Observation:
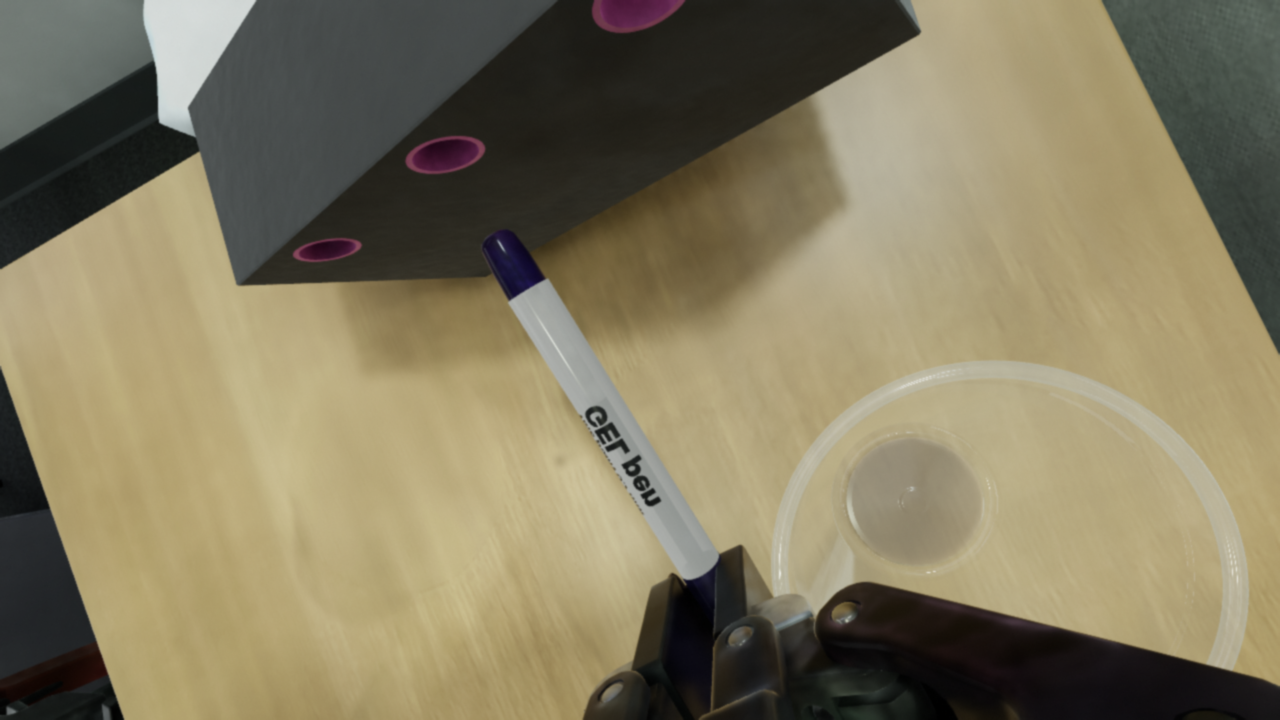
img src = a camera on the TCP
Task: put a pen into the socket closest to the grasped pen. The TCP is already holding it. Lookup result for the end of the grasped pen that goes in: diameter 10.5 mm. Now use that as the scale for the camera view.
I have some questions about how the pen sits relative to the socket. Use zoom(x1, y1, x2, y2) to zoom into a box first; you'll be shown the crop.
zoom(320, 110, 650, 440)
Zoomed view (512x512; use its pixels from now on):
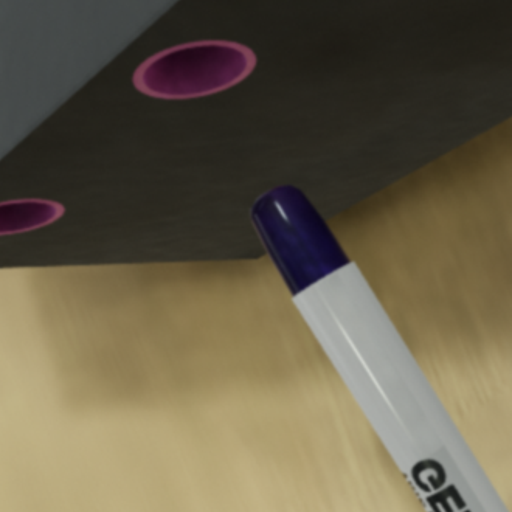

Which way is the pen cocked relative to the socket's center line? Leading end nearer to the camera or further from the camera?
Nearer

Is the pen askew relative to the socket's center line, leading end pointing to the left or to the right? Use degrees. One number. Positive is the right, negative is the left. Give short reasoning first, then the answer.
Leading end at [267, 192]
30 mm back along its center line: [379, 372]
If it were straight, that would be at [328, 394]
The difference has a component of 57.1 px to the right
At about 7.05 px/mm, that's 57.1 / 7.05 = 8.1 mm
Its back end leans asin(8.1 / 30) = 16° that way, so its leading end points to the left
=> -16

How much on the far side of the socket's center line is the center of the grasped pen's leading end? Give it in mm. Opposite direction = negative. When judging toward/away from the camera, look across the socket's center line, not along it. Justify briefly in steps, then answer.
Leading end at [267, 192], socket at [195, 71]
Gap along the axis ≈ 18.6 mm
Pushed straight in, it lands at [231, 68]
Its miss has a component of 5.3 px further from the camera
Scale that way ≈ 3.16 px/mm
Offset = 5.3 / 3.16 = 1.7 mm
=> 1.7
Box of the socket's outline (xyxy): [142, 45, 246, 94]
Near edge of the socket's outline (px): [187, 47]
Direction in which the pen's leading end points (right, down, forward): [-0.51, -0.85, -0.14]
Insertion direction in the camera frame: [-0.29, -0.96, 0.05]
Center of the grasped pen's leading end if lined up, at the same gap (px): [232, 196]
